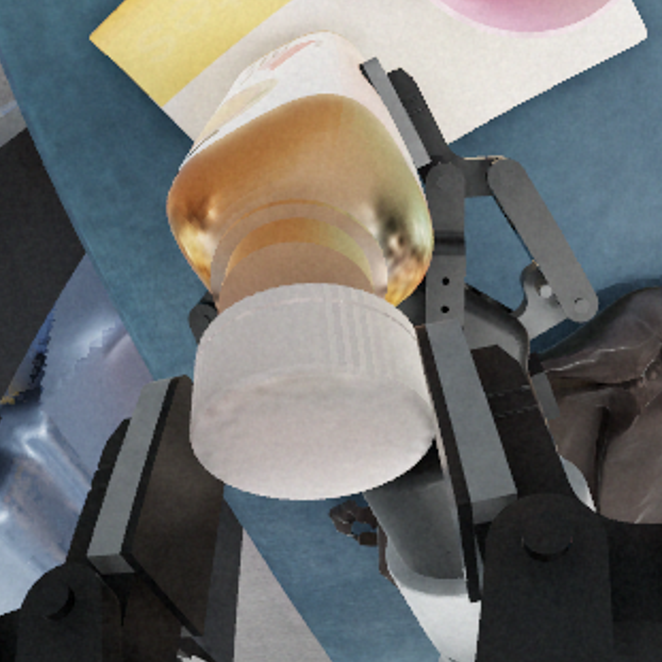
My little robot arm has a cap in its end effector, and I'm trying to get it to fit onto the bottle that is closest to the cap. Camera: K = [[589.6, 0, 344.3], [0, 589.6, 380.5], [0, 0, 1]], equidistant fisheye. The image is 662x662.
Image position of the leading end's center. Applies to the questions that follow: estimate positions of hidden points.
(308, 364)
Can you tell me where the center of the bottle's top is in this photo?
(296, 313)
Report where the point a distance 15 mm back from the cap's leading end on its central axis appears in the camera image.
(313, 438)
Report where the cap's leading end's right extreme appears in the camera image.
(418, 361)
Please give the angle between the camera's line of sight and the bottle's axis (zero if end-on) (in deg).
35 degrees
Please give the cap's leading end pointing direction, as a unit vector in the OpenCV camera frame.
[-0.09, -0.80, 0.60]
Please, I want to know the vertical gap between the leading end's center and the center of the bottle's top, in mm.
18.6 mm
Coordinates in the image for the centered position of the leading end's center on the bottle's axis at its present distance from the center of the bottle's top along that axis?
(293, 373)
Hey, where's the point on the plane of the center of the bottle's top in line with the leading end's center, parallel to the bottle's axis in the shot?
(309, 303)
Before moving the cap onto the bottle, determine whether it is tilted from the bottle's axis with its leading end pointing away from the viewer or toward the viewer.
Toward
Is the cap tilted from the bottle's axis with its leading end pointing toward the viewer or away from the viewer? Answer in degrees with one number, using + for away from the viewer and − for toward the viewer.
-11
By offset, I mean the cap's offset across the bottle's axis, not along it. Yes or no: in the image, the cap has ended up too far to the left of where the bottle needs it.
No
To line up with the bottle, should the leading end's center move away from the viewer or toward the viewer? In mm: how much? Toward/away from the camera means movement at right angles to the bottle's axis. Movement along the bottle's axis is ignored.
Away, 2.3 mm
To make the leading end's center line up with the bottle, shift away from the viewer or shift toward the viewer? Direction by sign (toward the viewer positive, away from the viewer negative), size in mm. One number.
-2.3
